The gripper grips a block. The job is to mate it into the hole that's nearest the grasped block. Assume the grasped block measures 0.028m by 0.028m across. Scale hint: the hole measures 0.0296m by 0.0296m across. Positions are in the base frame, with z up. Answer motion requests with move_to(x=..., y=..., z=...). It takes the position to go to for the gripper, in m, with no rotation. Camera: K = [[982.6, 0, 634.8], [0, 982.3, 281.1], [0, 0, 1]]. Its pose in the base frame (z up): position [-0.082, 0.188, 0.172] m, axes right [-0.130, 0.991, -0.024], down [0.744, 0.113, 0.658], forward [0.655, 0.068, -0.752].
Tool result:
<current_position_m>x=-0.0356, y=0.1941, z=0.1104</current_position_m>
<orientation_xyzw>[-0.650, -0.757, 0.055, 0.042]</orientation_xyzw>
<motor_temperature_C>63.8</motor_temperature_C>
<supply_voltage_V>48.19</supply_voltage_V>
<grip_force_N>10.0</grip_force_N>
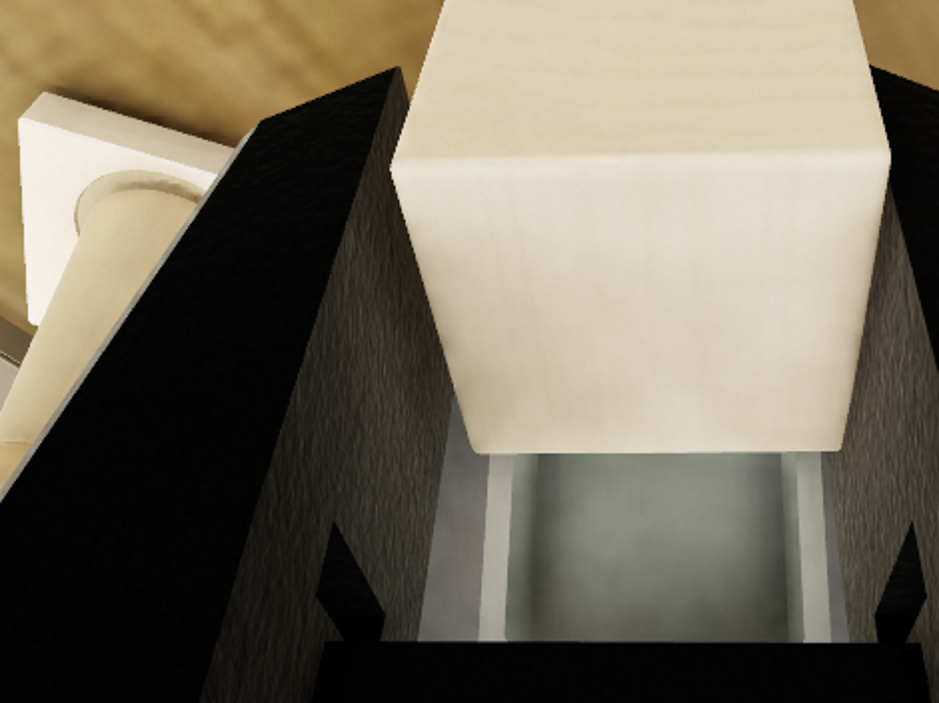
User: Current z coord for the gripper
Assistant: 0.1104 m
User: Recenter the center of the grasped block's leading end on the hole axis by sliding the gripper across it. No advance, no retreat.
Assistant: move_to(x=-0.0301, y=0.1937, z=0.1202)
